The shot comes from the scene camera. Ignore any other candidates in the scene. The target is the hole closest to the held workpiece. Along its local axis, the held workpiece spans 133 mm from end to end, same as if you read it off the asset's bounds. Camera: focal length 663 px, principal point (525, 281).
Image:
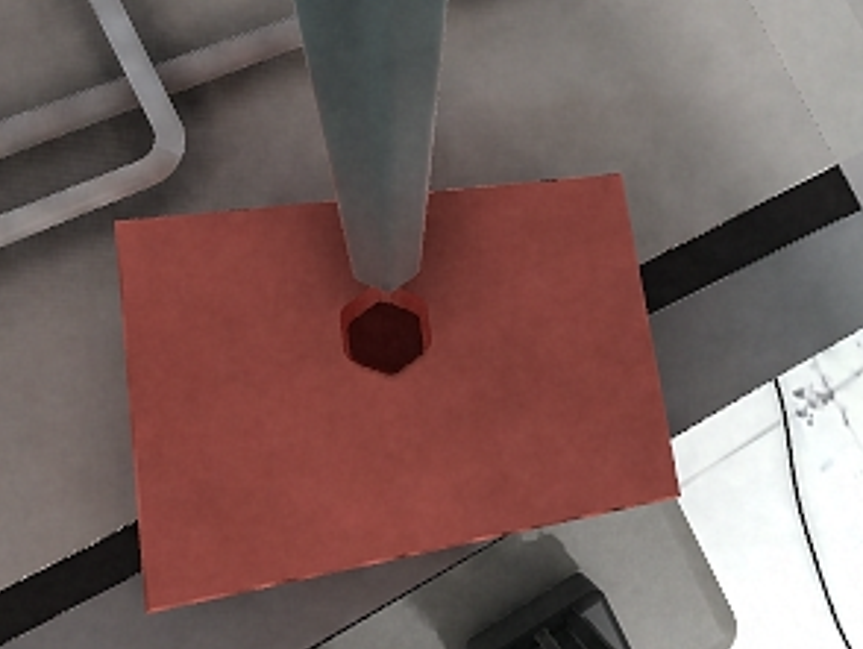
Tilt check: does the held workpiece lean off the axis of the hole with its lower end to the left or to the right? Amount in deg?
right, 1°

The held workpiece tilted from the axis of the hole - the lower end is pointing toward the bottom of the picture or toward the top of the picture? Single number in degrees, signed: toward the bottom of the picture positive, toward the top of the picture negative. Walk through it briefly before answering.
Lower end at (385, 258)
30 mm back along its center line: (378, 135)
If it were straight, that would be at (385, 181)
The difference has a component of 46.6 px toward the top of the picture
At about 12.4 px/mm, that's 46.6 / 12.4 = 3.8 mm
Its rear end leans asin(3.8 / 30) = 7° that way, so its lower end points toward the bottom of the picture
Answer: 7

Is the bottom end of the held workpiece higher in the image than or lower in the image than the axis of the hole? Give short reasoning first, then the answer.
Lower end at (385, 258), hole at (386, 328)
Gap along the axis ≈ 4.6 mm
Pushed straight in, it lands at (385, 265)
Its miss has a component of 62.7 px toward the top of the picture
Scale that way ≈ 7.86 px/mm
Offset = 62.7 / 7.86 = 8.0 mm
Answer: higher

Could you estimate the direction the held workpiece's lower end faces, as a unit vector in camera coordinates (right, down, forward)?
[-0.18, 0.29, 0.94]

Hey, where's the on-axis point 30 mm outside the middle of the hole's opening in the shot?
(386, 293)

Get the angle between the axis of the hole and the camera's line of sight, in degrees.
5°

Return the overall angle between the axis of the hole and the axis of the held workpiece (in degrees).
7°

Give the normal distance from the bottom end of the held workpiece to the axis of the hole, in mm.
8.0 mm
